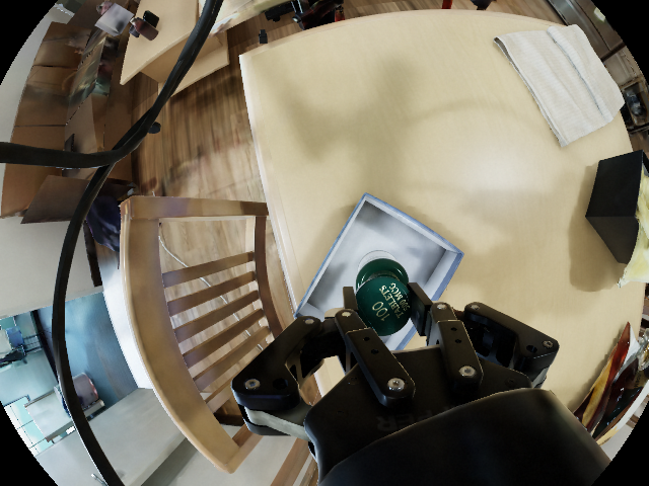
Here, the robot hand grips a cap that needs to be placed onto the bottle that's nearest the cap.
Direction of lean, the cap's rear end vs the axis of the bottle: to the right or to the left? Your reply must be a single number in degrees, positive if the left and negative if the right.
-9.3

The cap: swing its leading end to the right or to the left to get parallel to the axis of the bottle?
Right
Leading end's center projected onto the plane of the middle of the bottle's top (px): [377, 293]
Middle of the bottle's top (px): [384, 292]

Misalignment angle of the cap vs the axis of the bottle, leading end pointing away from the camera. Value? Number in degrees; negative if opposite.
11.4

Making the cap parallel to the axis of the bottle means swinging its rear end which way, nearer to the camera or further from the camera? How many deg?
11.4° further
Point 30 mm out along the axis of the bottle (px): [387, 303]
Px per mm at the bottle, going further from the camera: 1.2
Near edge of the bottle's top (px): [380, 274]
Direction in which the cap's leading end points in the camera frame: [0.05, 0.16, 0.99]
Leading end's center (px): [379, 304]

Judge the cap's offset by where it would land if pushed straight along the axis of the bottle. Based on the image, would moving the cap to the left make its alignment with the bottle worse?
Yes

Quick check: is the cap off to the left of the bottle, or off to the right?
It's off to the left.
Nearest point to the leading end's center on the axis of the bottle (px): [387, 303]

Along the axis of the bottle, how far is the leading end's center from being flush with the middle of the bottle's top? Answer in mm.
Unclear from this far: roughly 25 to 47 mm. A closer look would help.
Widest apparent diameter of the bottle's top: 38 px
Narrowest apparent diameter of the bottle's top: 35 px
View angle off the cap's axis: 10.9°
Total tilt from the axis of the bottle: 14.6°
